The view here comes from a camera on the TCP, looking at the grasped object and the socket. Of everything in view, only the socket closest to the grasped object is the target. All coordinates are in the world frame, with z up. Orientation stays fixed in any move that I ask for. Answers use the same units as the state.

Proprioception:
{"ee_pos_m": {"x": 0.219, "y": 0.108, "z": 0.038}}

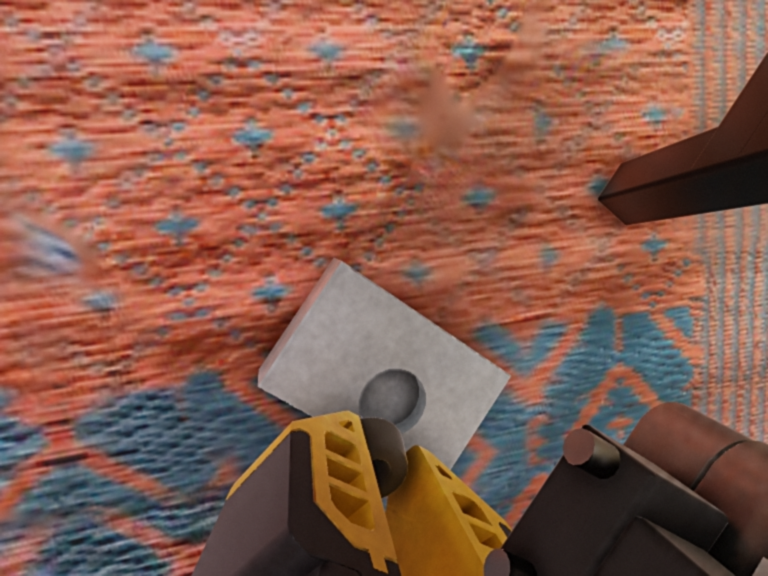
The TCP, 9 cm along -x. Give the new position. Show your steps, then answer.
Now at {"x": 0.219, "y": 0.108, "z": 0.038}
Move by {"x": -0.090, "y": 0.000, "z": 0.000}
x: 0.219 - 0.090 = 0.129
y: 0.108 + 0.000 = 0.108
z: 0.038 + 0.000 = 0.038
Answer: {"x": 0.129, "y": 0.108, "z": 0.038}

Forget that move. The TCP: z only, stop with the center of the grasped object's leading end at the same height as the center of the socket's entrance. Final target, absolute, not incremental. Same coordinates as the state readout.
{"x": 0.219, "y": 0.108, "z": 0.026}
